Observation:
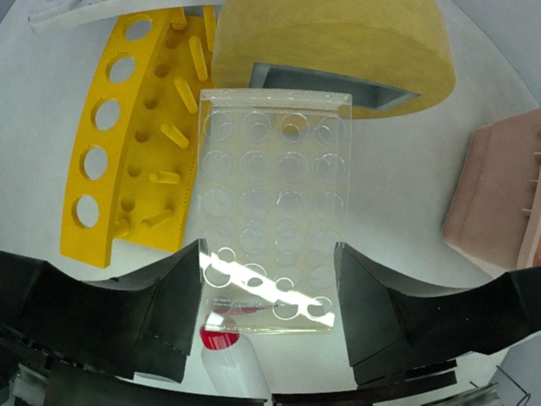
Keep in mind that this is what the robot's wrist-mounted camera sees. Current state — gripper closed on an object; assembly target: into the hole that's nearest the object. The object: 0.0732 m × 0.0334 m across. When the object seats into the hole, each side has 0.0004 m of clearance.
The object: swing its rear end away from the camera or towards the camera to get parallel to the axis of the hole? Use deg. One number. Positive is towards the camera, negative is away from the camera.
5

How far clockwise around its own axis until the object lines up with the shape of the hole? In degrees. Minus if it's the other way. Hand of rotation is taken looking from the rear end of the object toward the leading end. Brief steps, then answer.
Across its leading end, its midline runs from [208, 96] to [343, 101]
Matched to the hole, that would run from [206, 94] to [340, 103]
So it's rolled about 9° counterclockwise
Final answer: 9

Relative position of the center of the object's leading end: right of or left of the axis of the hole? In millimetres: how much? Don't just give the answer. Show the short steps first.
Leading end at [276, 96], hole at [333, 89]
Gap along the axis ≈ 5.9 mm
Pushed straight in, it lands at [276, 86]
Its miss has a component of 57.2 px left
Scale that way ≈ 1.87 px/mm
Offset = 57.2 / 1.87 = 30.6 mm
Final answer: left, 30.6 mm
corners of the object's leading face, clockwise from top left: [200, 88], [352, 94], [336, 107], [214, 103]
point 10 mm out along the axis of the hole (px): [333, 107]
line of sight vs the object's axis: 76°
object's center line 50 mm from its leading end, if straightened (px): [271, 190]
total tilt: 5°
